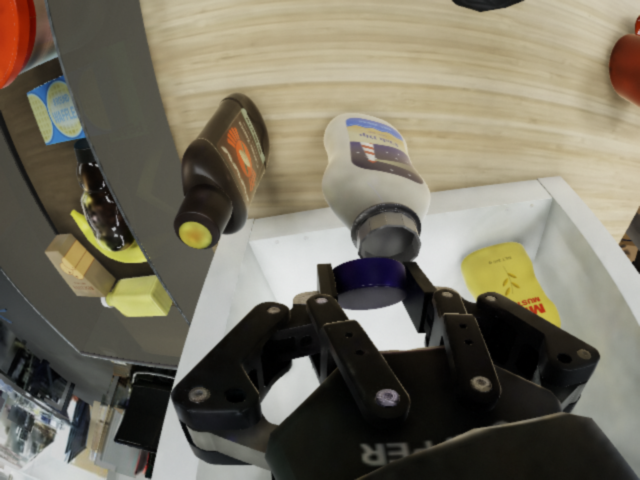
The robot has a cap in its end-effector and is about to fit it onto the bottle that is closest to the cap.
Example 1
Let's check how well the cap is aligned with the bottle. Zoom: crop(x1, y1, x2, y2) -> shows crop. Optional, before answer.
crop(240, 170, 450, 380)
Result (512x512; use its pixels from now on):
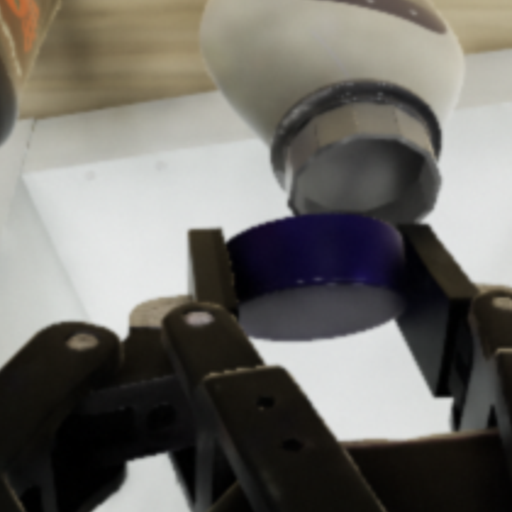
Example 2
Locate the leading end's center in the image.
[309, 253]
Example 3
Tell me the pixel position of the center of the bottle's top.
[365, 193]
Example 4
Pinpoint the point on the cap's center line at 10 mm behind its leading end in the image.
[314, 297]
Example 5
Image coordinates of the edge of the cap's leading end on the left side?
[217, 264]
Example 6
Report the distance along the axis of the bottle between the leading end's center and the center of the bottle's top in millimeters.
10.5 mm
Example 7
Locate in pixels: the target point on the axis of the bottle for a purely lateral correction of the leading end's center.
[372, 228]
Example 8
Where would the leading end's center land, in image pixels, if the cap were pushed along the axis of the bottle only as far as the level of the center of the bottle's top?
[305, 218]
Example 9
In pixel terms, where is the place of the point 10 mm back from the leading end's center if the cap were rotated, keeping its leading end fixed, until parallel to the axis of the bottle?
[313, 288]
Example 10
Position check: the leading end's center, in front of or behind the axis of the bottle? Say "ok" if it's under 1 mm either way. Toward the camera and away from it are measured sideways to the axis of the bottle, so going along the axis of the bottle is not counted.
Behind
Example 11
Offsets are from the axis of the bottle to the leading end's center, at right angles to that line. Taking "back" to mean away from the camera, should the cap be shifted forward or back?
forward
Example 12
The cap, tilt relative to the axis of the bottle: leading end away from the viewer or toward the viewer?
Toward
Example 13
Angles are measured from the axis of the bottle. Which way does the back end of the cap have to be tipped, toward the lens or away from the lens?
Toward the lens
